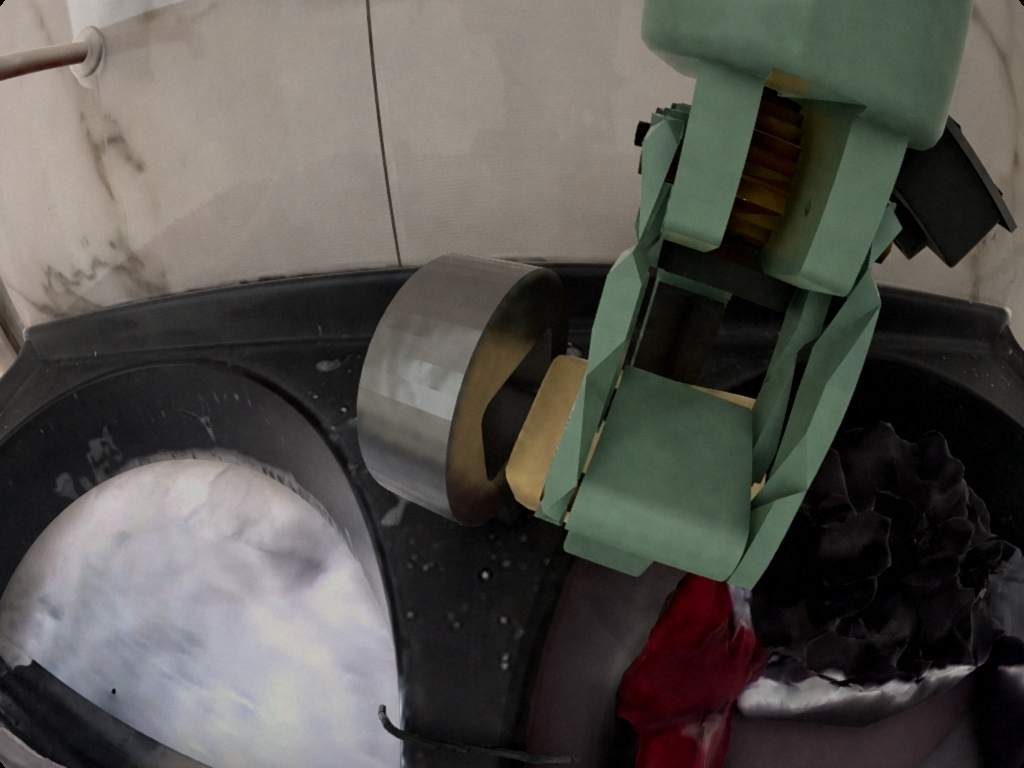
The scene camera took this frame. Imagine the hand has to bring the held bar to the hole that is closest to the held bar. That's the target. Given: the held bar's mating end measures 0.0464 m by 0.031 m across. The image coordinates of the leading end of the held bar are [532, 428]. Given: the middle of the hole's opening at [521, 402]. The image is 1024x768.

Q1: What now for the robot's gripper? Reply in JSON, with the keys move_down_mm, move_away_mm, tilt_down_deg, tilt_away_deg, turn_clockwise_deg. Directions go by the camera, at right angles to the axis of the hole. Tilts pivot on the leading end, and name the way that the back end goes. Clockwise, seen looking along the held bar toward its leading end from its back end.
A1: {"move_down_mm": -6.8, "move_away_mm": -7.3, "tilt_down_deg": 2, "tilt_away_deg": -2, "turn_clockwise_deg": 17}
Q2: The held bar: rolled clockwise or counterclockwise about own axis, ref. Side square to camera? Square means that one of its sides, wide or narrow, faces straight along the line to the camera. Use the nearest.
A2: clockwise
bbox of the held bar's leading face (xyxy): [499, 352, 556, 501]
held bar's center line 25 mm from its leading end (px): [607, 450]
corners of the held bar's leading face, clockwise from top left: [552, 352], [556, 396], [513, 501], [499, 471]
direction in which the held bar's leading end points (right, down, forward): [-0.92, -0.25, 0.32]
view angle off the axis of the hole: 71°
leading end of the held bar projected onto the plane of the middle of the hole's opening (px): [521, 424]
